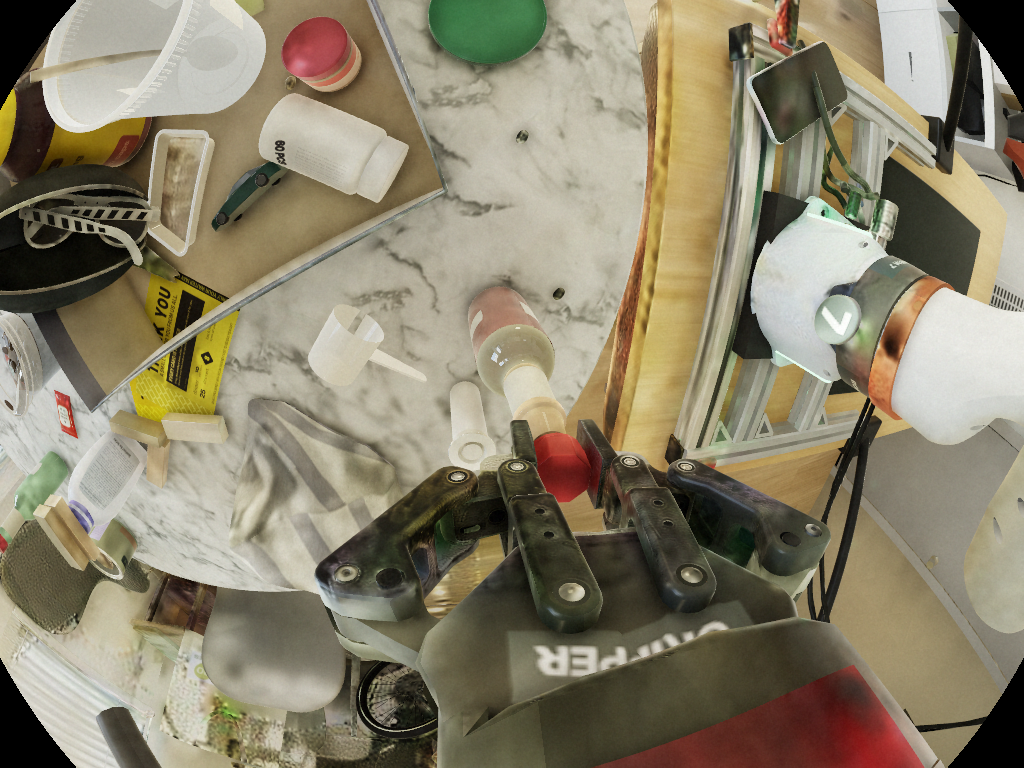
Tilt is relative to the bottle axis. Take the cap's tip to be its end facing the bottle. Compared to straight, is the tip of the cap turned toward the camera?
No
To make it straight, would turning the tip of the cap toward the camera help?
Yes
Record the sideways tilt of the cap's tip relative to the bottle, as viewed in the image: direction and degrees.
Right, 3.4°
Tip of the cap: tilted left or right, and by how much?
Right by 3.4°
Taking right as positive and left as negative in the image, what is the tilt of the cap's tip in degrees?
3.4°
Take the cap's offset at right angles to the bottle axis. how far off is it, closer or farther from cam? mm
closer, 8.3 mm
